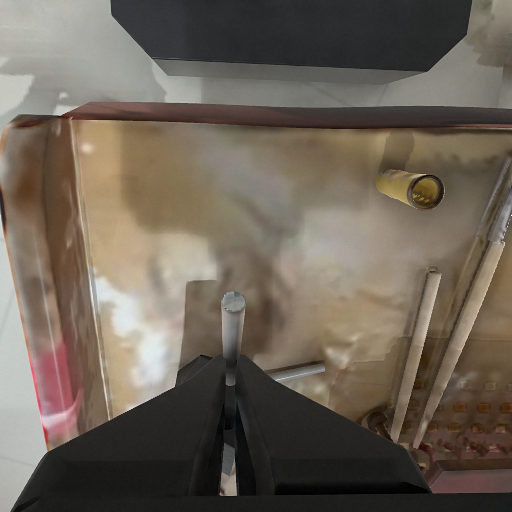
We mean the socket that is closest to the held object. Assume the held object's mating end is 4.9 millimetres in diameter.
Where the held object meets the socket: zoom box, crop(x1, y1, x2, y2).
crop(180, 300, 320, 440)
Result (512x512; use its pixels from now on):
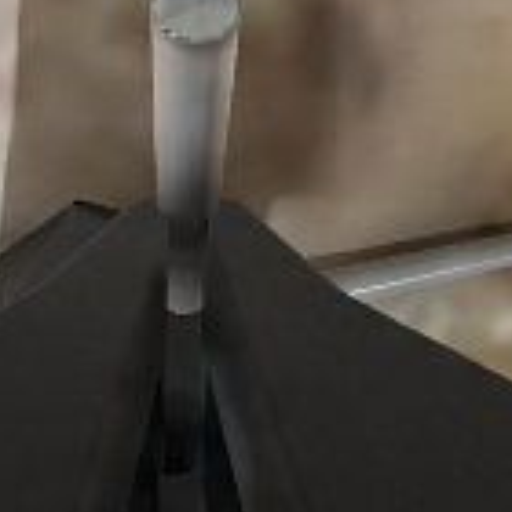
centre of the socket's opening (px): (169, 431)
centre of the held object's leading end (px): (184, 290)
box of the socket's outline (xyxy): [126, 389, 212, 475]
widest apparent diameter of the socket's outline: 88 px
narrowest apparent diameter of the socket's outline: 85 px
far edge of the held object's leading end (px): (188, 266)
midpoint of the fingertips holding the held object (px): (185, 269)
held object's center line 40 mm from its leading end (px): (194, 36)
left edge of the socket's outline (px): (126, 423)
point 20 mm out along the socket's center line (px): (188, 333)
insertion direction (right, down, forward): [-0.13, 0.71, 0.70]
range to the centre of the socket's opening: 15.2 cm
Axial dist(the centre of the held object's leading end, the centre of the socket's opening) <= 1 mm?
no
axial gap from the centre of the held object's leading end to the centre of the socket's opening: 0.0200 m
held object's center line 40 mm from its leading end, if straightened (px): (235, 7)
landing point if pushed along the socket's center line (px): (166, 390)
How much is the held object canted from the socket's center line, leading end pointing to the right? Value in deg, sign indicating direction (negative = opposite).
3
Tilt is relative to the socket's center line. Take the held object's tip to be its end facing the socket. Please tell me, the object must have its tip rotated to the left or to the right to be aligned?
To the left.
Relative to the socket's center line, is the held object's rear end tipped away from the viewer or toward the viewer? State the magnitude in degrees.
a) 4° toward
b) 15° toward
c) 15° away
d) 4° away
a
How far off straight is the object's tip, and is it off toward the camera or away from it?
4°, away from the camera
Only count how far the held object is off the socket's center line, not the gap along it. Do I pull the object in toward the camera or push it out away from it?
Pull it in toward the camera, 3.9 mm.
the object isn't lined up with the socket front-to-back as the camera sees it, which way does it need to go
forward, toward the camera
